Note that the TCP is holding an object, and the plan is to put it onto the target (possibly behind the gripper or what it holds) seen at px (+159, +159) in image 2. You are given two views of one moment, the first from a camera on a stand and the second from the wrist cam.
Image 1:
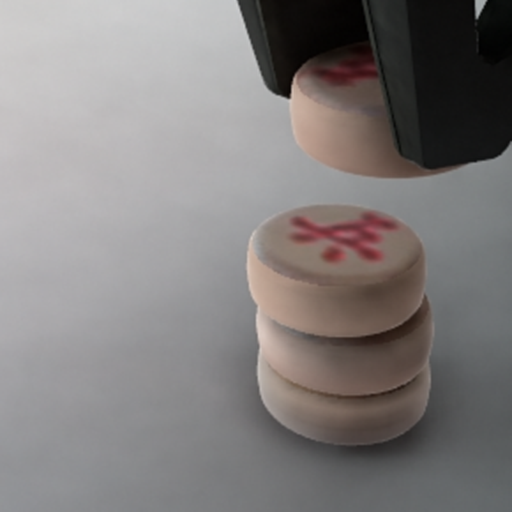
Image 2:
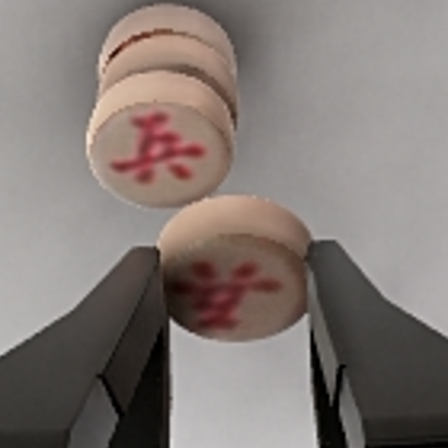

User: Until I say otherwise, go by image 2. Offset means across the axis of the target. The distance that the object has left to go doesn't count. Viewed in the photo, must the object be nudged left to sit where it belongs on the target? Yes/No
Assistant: Yes
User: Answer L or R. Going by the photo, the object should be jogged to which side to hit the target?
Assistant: L
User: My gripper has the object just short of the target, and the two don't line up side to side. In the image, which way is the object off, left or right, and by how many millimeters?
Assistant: Right, 13.5 mm
